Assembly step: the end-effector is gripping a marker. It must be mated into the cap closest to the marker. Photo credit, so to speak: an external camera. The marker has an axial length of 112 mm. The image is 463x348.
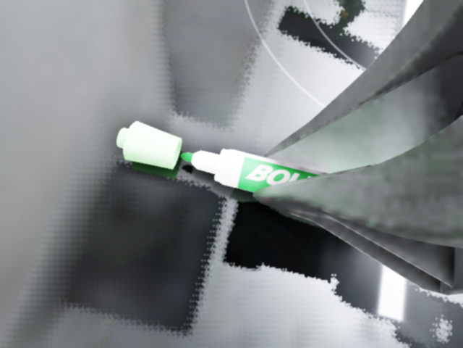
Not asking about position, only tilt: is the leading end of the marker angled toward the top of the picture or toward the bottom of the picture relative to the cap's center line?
Down
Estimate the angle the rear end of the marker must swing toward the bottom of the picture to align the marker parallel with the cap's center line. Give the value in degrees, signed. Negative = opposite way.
2
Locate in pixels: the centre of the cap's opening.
(177, 153)
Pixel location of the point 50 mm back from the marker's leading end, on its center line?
(281, 180)
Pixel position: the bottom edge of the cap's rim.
(172, 168)
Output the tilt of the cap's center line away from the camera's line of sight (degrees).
82°
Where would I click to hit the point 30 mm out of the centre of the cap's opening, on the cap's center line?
(235, 171)
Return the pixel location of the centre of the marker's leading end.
(181, 155)
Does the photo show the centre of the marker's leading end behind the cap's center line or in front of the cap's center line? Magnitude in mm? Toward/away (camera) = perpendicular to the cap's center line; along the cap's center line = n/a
Unclear from this view: somewhere between 10.0 mm in front and 5.0 mm behind. A closer look or another angle would help.
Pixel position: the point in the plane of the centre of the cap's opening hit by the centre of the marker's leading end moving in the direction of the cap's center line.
(176, 153)
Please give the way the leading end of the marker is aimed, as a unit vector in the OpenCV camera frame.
[-0.97, -0.25, 0.07]
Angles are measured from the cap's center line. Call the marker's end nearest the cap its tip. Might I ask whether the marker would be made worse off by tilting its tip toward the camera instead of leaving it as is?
No
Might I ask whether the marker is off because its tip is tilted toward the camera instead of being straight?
No
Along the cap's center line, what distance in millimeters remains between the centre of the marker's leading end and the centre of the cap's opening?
2.1 mm
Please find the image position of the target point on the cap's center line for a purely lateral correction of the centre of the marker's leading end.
(181, 155)
